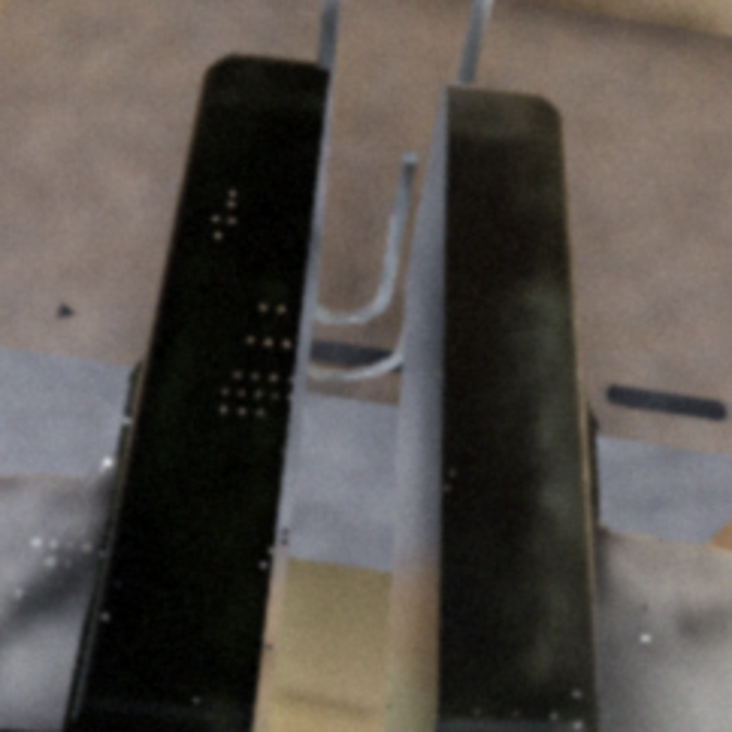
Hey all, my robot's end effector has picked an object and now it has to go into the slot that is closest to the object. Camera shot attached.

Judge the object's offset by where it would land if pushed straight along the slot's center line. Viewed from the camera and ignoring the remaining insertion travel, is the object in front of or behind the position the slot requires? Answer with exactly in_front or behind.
in_front
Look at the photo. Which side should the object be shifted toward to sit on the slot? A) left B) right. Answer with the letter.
B
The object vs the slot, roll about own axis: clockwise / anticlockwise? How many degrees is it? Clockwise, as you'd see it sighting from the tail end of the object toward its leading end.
anticlockwise, 12°
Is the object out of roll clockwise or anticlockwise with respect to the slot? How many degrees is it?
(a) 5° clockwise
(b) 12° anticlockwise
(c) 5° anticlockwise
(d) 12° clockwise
b
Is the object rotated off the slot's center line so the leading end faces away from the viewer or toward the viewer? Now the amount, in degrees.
away, 2°
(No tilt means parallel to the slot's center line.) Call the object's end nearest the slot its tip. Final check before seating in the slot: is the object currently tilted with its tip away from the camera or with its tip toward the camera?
It is tilted with its tip 2° away from the camera.
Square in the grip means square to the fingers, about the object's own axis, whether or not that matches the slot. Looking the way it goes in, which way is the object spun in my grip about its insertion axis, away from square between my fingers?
Counterclockwise
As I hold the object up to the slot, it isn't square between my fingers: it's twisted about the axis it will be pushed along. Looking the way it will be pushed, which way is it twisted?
Counterclockwise
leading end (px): (345, 378)
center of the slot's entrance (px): (370, 358)
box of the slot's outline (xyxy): [307, 340, 432, 375]
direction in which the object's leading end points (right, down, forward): [-0.11, 0.52, 0.85]
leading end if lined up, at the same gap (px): (372, 348)
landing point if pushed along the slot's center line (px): (343, 388)
